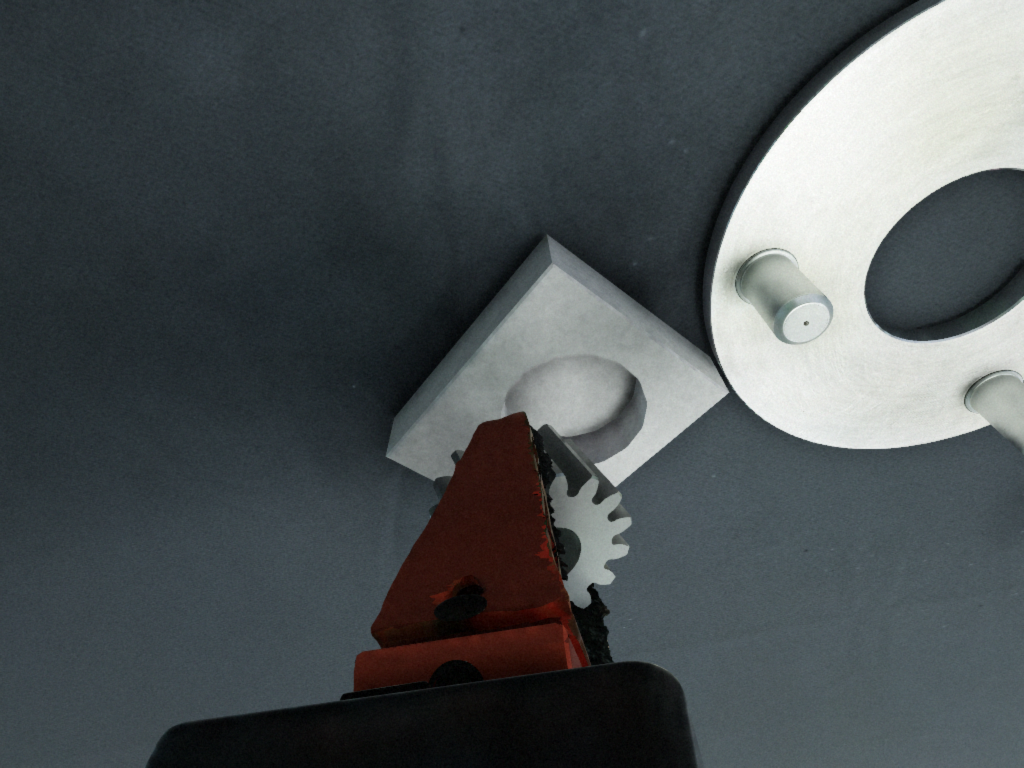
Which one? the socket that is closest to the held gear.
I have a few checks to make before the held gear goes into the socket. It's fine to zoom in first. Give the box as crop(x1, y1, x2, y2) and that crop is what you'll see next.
crop(240, 230, 730, 720)
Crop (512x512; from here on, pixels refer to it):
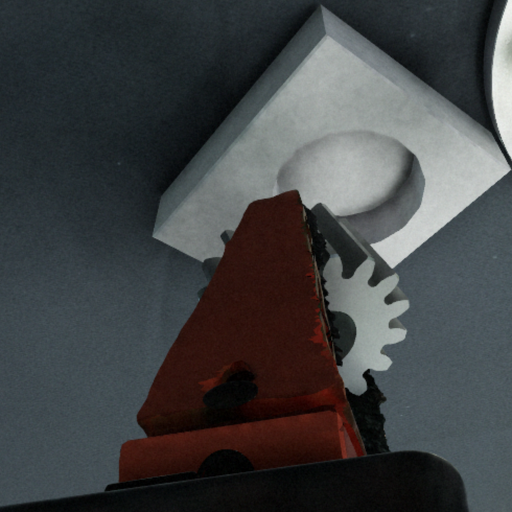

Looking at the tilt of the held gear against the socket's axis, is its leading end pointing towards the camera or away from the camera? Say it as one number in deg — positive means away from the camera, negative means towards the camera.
9

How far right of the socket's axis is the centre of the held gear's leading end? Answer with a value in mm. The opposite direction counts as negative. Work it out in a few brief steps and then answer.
Leading end at (281, 275), socket at (348, 193)
Gap along the axis ≈ 30.1 mm
Pushed straight in, it lands at (279, 198)
Its miss has a component of 69.7 px left
Scale that way ≈ 3.5 px/mm
Offset = 69.7 / 3.5 = 19.9 mm
=> -19.9

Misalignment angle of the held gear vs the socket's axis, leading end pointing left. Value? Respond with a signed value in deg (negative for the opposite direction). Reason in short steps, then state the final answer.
Leading end at (281, 275)
10 mm back along its center line: (296, 299)
If it were straight, that would be at (282, 307)
The difference has a component of 14.7 px right
At about 4.28 px/mm, that's 14.7 / 4.28 = 3.4 mm
Its rear end leans asin(3.4 / 10) = 20° that way, so its leading end points left
=> 20

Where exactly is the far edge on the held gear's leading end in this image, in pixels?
(294, 339)

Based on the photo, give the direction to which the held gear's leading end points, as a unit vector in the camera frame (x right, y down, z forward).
[-0.35, -0.39, 0.85]

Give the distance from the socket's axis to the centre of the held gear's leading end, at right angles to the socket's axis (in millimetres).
19.9 mm
